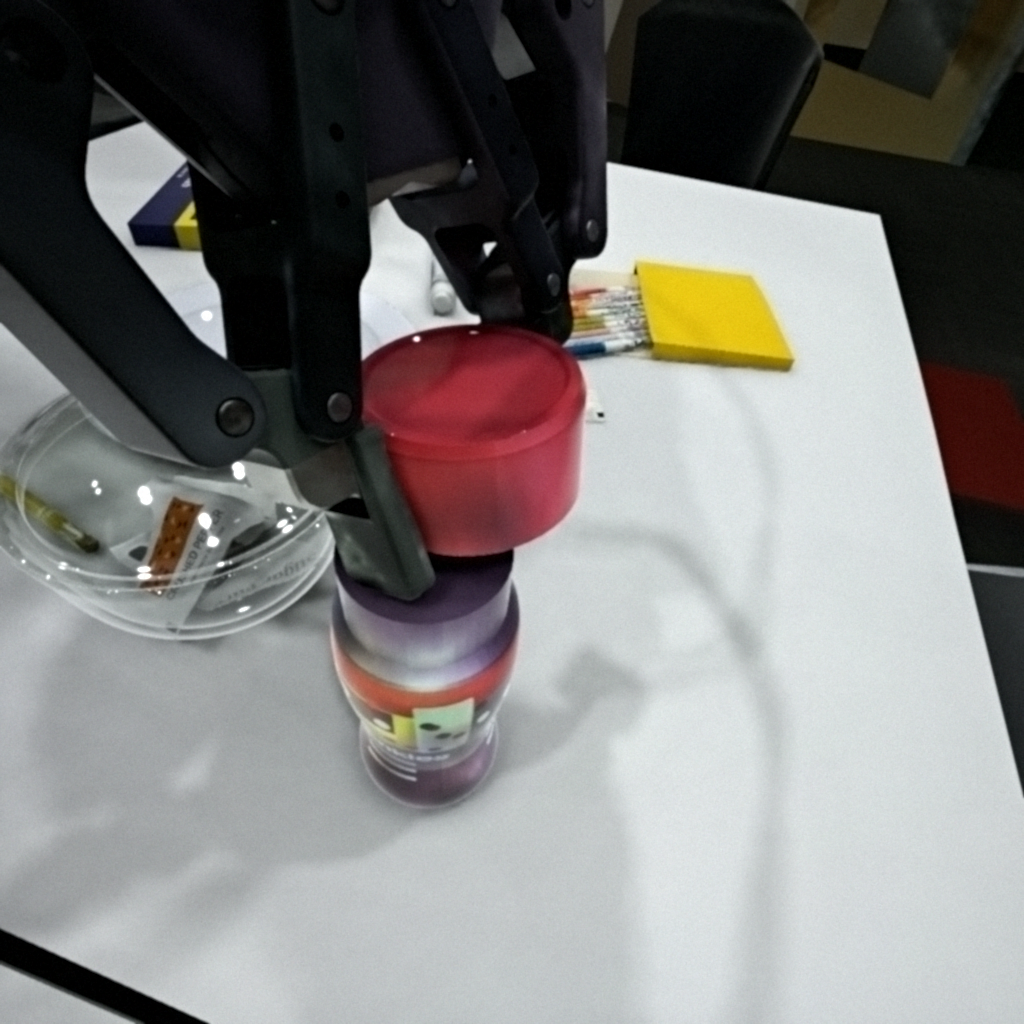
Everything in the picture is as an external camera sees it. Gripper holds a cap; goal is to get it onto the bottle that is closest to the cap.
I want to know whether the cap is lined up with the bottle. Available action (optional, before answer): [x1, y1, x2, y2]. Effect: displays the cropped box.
[310, 360, 720, 770]
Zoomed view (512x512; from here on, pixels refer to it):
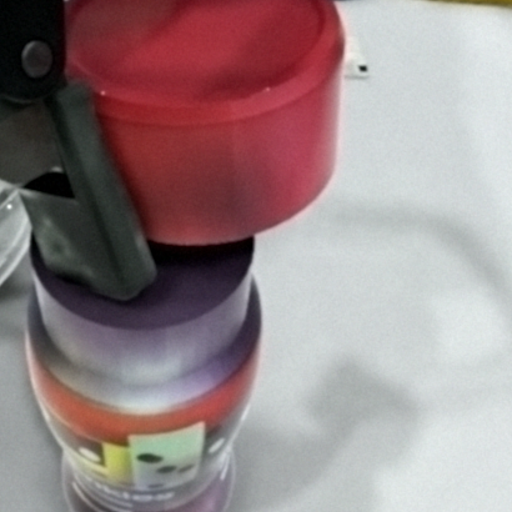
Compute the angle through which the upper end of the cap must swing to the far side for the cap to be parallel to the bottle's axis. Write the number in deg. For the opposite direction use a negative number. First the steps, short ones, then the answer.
If it were straight, the cap would be seen about 47° from end-on
It's seen about 52° from end-on
Its upper end leans 52 - 47 = 5° to the far side, so its leading end points to the near side
Final answer: -5
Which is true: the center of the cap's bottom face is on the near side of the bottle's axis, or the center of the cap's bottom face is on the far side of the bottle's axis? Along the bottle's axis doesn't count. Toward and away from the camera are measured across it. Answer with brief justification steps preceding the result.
Leading end at (203, 147), bottle at (143, 234)
Gap along the axis ≈ 11.3 mm
Pushed straight on, it lands at (201, 189)
Its miss has a component of 46.3 px to the far side
Scale that way ≈ 3.86 px/mm
Offset = 46.3 / 3.86 = 12.0 mm
Final answer: Far side
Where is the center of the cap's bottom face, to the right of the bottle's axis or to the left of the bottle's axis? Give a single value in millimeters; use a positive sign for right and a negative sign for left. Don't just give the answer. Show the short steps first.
Leading end at (203, 147), bottle at (143, 234)
Gap along the axis ≈ 11.3 mm
Pushed straight on, it lands at (201, 189)
Its miss has a component of 57.6 px right
Scale that way ≈ 5.21 px/mm
Offset = 57.6 / 5.21 = 11.1 mm
Final answer: 11.1
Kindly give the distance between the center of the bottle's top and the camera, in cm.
14.8 cm
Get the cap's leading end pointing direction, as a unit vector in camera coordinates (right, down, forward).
[0.03, 0.76, 0.65]
